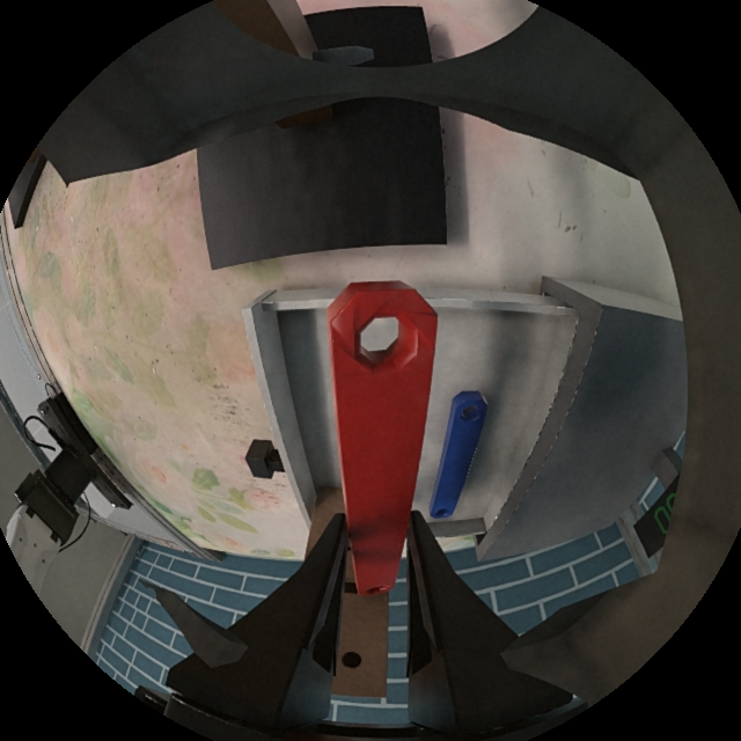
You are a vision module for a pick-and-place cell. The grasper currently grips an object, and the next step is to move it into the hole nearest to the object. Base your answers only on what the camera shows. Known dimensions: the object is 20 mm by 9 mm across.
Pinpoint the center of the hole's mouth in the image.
[357, 585]
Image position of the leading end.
[374, 587]
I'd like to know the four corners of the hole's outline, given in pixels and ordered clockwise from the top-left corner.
[339, 576], [375, 578], [374, 594], [338, 592]
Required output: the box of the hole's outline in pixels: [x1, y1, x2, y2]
[338, 576, 375, 594]
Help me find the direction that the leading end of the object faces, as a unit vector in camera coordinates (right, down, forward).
[0.00, 0.88, 0.47]
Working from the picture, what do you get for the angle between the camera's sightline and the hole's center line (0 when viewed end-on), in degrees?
15.9°
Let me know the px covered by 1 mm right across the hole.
1.7
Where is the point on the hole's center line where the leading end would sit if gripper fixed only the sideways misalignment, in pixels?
[356, 582]
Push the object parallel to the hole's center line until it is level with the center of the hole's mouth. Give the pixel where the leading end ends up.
[374, 590]
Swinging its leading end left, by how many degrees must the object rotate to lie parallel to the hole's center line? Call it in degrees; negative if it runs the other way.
-1.4
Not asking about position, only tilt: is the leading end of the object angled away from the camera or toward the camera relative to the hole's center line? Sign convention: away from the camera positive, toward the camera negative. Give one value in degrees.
-1.6
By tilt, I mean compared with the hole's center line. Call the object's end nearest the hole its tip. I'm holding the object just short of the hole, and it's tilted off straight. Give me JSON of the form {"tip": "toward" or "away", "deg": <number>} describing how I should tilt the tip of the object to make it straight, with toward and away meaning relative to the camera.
{"tip": "away", "deg": 1.6}
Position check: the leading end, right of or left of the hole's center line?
right
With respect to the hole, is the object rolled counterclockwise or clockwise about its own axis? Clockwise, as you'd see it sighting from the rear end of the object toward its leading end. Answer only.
counterclockwise
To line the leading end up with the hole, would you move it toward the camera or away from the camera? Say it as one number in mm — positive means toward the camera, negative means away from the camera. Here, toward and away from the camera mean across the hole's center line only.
-4.6
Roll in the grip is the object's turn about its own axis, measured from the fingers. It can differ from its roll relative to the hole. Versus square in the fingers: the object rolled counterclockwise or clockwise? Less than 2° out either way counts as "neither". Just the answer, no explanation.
counterclockwise
